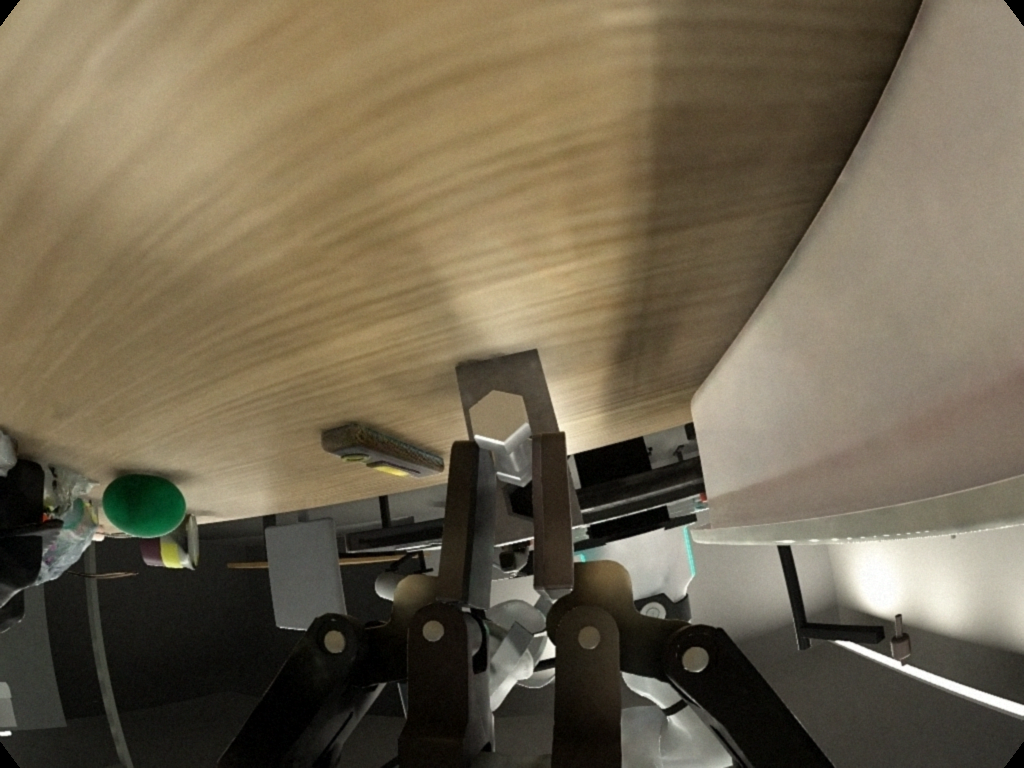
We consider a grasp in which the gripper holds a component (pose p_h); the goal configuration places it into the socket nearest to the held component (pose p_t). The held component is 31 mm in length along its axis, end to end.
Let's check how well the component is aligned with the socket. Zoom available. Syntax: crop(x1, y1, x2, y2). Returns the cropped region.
crop(460, 380, 640, 560)
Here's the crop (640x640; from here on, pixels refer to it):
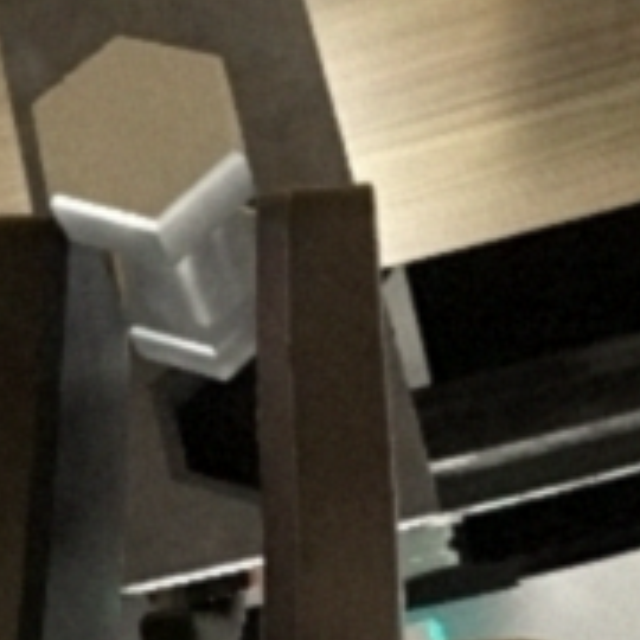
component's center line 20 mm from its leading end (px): (165, 200)
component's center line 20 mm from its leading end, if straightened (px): (199, 243)

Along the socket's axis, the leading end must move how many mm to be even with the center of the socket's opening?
Can't tell exactly from nearly end-on: probably 32 to 48 mm. A side view would help.

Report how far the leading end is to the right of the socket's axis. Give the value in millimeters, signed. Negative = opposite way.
-2

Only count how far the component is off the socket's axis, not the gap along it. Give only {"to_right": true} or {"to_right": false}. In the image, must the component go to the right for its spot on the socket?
{"to_right": true}
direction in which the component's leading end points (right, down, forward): [0.15, 0.49, 0.86]

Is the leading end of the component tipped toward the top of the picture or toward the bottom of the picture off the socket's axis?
down

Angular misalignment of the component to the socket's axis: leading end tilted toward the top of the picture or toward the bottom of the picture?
down

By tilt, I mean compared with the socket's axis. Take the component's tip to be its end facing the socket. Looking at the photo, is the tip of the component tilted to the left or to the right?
To the right.

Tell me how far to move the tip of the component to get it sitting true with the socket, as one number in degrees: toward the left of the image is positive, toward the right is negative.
6°
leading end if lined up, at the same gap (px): (241, 364)
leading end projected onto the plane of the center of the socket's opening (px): (218, 363)

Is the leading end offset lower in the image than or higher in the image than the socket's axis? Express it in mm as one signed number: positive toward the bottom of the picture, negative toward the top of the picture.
-5

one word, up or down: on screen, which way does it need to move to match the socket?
down
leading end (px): (208, 300)
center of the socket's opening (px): (244, 413)
